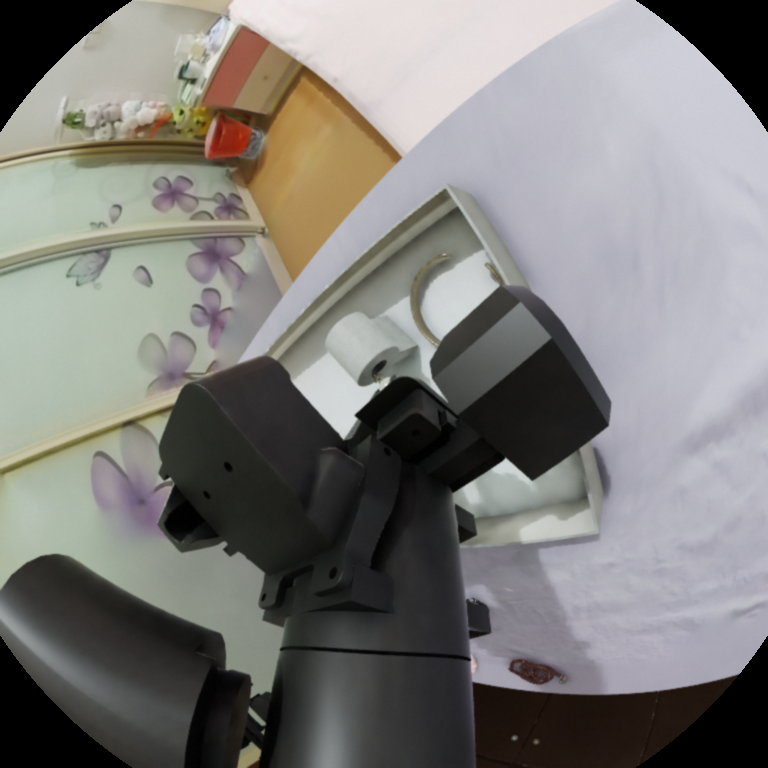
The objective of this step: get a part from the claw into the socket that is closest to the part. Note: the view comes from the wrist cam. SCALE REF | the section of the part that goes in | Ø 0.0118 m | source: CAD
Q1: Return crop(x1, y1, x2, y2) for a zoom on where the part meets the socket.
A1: crop(310, 310, 410, 410)
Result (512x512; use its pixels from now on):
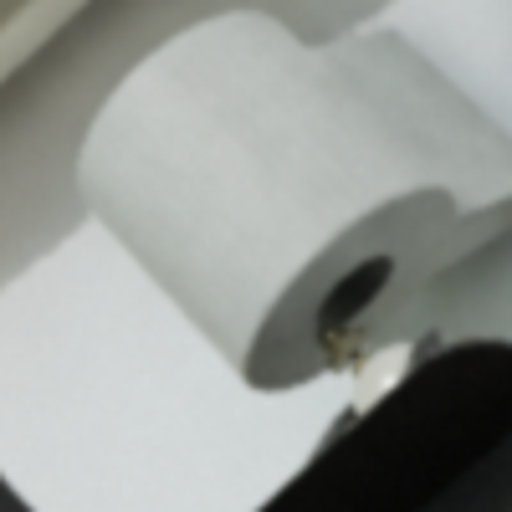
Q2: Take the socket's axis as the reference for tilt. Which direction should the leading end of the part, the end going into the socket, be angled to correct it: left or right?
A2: right
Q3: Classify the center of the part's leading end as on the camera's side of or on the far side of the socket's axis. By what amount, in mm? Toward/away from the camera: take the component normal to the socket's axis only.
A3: Camera's side, 2.3 mm
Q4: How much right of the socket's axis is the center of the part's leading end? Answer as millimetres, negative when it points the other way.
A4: -6.0
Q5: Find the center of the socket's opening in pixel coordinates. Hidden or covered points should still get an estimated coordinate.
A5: (354, 293)
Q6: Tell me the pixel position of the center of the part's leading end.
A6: (321, 328)
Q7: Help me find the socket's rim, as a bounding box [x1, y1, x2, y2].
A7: [315, 255, 392, 329]
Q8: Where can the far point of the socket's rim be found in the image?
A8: (366, 306)
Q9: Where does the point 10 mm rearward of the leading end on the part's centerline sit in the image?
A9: (381, 377)
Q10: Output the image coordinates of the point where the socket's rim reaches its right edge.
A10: (391, 258)
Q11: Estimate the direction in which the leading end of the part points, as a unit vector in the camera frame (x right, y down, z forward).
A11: [-0.75, -0.61, 0.26]
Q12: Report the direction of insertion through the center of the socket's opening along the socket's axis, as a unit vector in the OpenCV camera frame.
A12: [-0.65, -0.69, 0.31]
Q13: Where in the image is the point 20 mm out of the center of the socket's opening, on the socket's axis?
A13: (460, 403)
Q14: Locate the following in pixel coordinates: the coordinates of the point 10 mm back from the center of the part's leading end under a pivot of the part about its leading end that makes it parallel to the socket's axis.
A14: (374, 384)
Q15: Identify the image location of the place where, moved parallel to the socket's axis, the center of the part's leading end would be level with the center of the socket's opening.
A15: (315, 321)
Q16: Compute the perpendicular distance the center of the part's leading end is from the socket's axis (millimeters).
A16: 6.4 mm
